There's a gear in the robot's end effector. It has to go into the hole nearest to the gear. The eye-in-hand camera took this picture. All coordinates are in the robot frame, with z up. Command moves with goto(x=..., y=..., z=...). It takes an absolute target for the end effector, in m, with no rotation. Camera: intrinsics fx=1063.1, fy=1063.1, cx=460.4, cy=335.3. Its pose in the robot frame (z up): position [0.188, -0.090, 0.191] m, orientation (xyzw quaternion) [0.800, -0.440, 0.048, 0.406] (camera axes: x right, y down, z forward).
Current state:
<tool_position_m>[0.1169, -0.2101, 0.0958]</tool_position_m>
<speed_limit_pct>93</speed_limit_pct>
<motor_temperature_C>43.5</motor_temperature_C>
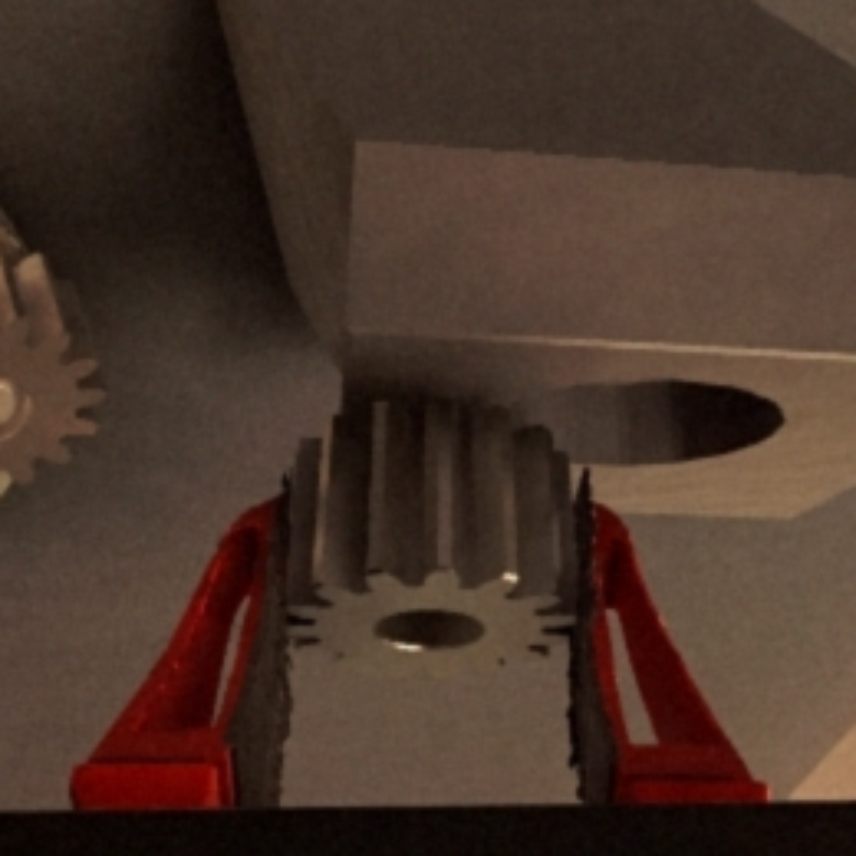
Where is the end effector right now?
[0.1169, -0.2101, 0.0958]
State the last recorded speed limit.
93%
